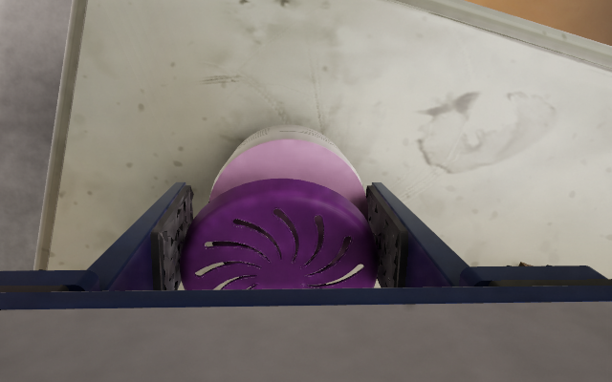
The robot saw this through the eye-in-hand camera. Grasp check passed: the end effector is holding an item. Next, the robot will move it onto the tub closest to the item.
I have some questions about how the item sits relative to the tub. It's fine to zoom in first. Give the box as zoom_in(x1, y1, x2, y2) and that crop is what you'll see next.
zoom_in(100, 62, 420, 382)
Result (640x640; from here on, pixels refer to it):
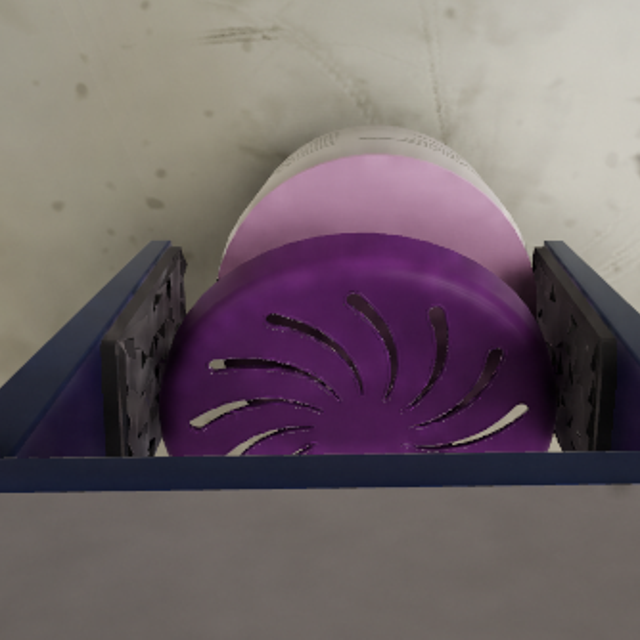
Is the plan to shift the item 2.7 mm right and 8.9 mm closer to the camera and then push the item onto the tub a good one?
No. Tilt the item's rear end 17° closer to the camera, pivoting on its leading end. Then make that move, and push it straight on.
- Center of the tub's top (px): (376, 315)
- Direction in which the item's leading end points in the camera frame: [-0.05, -0.54, 0.84]
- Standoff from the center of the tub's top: 15.1 mm
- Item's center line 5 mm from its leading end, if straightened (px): (360, 409)
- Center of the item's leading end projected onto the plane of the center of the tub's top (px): (361, 363)
